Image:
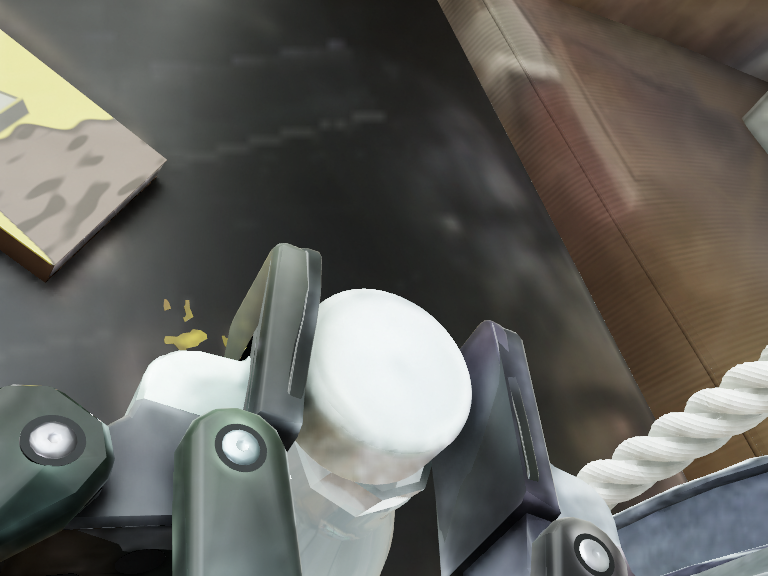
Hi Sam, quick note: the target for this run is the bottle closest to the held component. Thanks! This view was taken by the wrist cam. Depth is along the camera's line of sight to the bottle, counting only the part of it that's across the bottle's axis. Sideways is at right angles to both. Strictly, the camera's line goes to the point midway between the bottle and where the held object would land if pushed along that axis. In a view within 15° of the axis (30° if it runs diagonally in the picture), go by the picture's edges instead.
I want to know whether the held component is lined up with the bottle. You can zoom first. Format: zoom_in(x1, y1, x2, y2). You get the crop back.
zoom_in(220, 230, 500, 510)
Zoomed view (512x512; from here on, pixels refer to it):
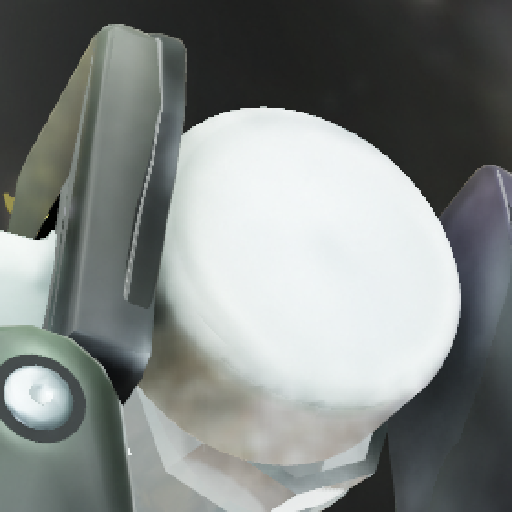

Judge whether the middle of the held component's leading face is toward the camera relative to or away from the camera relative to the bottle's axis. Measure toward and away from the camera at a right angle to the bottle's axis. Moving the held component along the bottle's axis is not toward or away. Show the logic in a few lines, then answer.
Leading end at [256, 310], bottle at [292, 366]
Gap along the axis ≈ 3.8 mm
Pushed straight on, it lands at [234, 327]
Its miss has a component of 23.4 px toward the camera
Scale that way ≈ 8.18 px/mm
Offset = 23.4 / 8.18 = 2.9 mm
=> toward

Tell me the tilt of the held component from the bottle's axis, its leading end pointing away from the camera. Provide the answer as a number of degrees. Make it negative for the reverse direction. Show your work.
Leading end at [256, 310]
10 mm back along its center line: [305, 254]
If it were straight, that would be at [319, 260]
The difference has a component of 7.2 px toward the camera
At about 8.29 px/mm, that's 7.2 / 8.29 = 0.9 mm
Its tail end leans asin(0.9 / 10) = 5° that way, so its leading end points away from the camera
=> 5

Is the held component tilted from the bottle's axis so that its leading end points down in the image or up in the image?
down

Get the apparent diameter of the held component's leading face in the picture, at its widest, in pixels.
331 px

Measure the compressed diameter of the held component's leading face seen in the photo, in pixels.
262 px

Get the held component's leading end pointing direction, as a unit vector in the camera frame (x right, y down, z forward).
[-0.43, 0.57, 0.70]

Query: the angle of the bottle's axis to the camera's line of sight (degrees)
42°

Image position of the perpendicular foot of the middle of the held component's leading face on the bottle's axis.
[315, 349]

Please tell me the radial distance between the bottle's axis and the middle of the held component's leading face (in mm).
6.6 mm
